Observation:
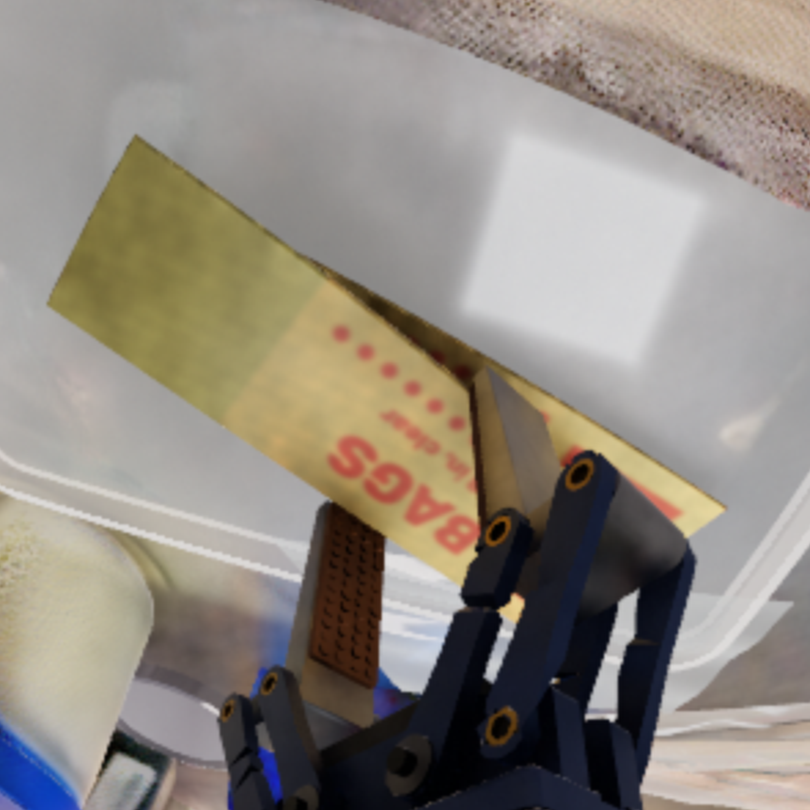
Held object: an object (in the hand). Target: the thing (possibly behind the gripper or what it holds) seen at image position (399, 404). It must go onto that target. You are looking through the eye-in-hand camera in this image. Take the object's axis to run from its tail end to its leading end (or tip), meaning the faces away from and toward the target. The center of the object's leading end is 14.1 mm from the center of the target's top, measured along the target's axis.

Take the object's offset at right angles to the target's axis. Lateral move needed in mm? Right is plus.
-1.4 mm

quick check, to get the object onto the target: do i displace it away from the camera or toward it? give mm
toward the camera, 2.2 mm

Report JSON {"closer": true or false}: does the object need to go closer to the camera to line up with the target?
{"closer": true}

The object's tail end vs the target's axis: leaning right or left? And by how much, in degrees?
8.6° right

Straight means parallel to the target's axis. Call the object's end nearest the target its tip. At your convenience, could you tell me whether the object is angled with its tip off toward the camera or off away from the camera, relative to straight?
Away

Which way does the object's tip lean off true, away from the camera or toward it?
Away
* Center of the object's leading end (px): (391,442)
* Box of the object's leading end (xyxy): [38, 134, 674, 641]
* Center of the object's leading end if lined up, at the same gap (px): (388,435)
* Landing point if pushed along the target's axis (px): (402,411)
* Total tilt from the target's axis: 9.4°
